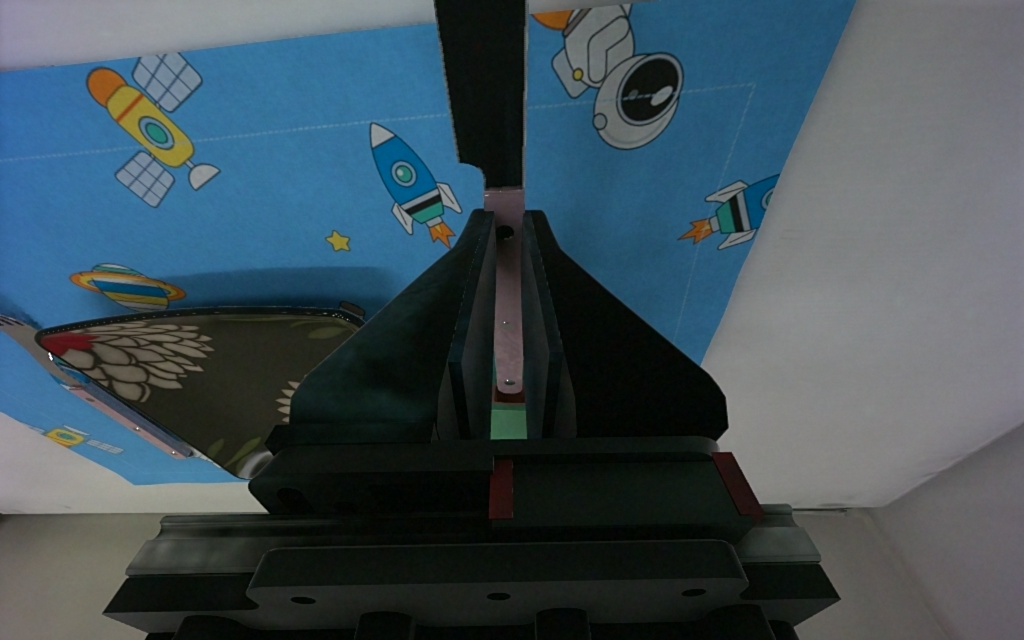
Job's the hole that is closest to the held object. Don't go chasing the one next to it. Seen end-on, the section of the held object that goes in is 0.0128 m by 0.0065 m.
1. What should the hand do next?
Tilt the held object's rear end 8 deg away from the viewer, pivoting on its leading end. Then guide it straight in.
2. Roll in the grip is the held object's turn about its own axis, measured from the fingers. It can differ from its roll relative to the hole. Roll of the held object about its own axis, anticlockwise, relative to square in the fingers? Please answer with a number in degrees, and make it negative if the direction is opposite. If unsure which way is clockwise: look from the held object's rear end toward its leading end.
-3
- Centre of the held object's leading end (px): (510, 388)
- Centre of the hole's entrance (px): (511, 394)
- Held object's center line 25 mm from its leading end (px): (509, 363)
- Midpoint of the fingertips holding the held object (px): (506, 252)
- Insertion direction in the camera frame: [0.02, 0.73, 0.68]
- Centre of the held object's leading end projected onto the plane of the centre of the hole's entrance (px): (510, 391)
